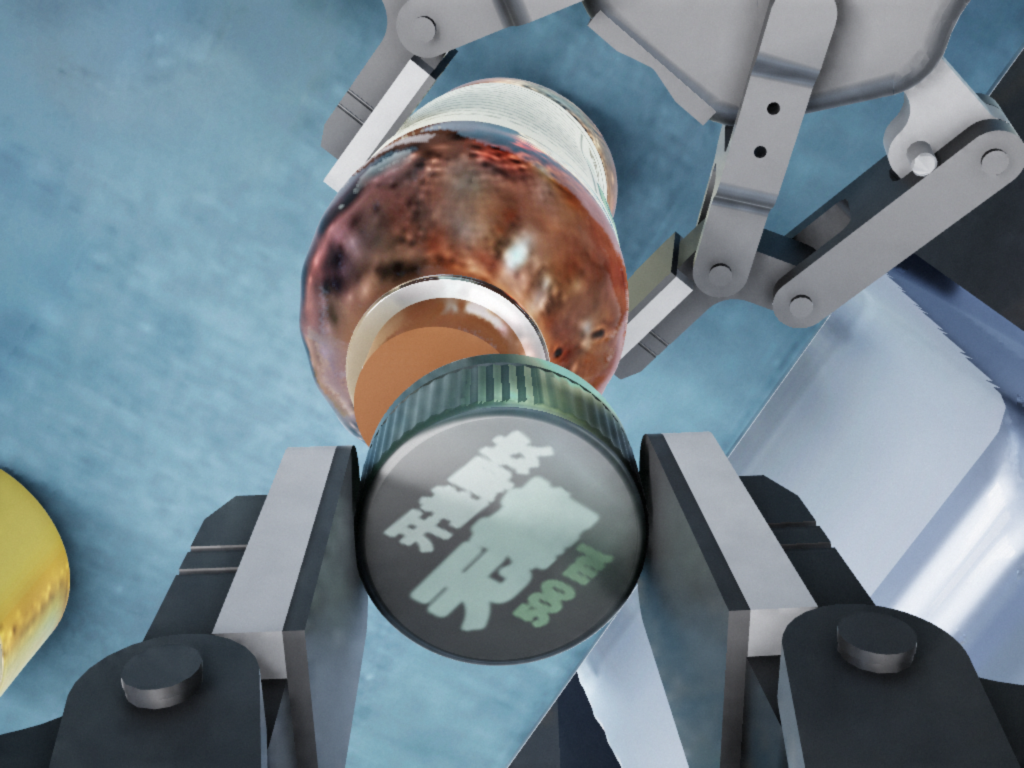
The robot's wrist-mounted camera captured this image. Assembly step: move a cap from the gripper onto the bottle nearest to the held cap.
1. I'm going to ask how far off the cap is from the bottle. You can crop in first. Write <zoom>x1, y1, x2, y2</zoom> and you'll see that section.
<zoom>250, 150, 760, 660</zoom>
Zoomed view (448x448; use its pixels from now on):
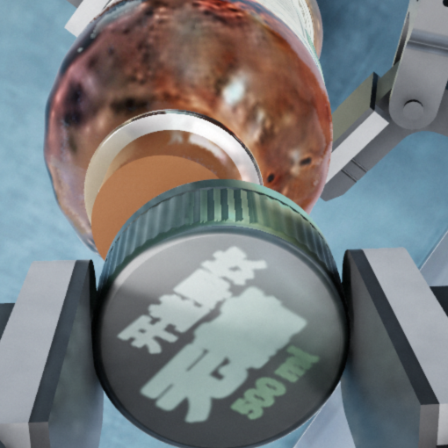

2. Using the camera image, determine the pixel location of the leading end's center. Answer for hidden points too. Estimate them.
(219, 289)

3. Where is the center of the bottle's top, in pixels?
(165, 226)

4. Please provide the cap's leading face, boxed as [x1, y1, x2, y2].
[100, 177, 335, 391]

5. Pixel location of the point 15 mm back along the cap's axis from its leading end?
(224, 344)

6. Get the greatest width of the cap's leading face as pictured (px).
235 px

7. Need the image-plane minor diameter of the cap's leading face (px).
213 px

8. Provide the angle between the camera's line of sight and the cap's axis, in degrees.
25°

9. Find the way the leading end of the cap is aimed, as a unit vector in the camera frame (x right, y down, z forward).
[-0.05, -0.34, 0.94]

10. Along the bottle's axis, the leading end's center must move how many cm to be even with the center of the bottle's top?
3.6 cm

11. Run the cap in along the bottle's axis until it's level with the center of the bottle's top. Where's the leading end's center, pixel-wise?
(224, 194)

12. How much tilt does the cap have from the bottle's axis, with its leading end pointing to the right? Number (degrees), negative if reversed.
-4

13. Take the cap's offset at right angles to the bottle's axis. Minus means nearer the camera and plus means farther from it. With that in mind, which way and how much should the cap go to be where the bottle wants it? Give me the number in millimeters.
+7 mm

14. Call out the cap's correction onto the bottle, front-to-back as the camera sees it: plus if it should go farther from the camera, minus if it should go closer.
+7 mm

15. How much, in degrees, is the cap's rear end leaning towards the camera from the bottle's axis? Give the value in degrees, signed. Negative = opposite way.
+1
